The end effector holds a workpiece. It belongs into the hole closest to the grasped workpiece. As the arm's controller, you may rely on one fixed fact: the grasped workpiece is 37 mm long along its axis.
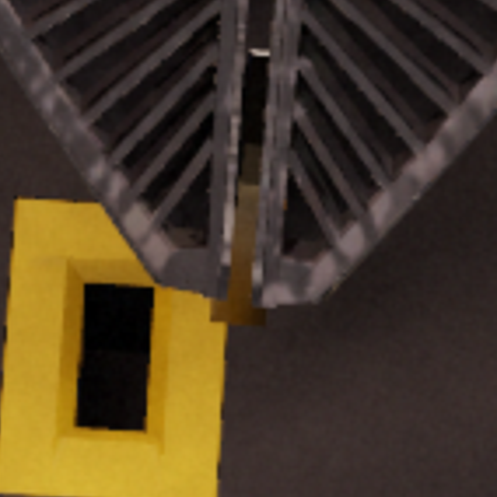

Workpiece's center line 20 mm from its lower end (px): (251, 174)
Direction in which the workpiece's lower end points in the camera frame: [-0.02, 0.34, 0.94]
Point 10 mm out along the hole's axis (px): (116, 302)
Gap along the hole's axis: 18.2 mm
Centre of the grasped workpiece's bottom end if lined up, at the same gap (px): (116, 262)
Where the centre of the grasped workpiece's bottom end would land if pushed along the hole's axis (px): (237, 343)
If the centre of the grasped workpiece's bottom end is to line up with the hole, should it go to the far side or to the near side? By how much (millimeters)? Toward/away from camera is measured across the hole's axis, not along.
1.1 mm to the near side
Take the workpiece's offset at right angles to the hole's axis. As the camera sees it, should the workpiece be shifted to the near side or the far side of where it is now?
the near side
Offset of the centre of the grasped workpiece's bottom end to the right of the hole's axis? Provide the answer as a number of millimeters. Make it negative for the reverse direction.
9.9
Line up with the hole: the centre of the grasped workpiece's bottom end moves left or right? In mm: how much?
9.9 mm left
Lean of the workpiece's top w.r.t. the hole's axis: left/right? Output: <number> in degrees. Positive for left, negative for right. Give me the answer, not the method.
0
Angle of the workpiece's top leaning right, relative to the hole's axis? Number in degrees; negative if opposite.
0
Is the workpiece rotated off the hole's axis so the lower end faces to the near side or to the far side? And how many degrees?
5° to the far side
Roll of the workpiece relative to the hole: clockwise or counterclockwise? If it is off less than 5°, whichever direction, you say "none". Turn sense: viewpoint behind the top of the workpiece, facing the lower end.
none
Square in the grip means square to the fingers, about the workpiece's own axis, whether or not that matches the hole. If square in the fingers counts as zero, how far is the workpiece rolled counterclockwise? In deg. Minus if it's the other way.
-1
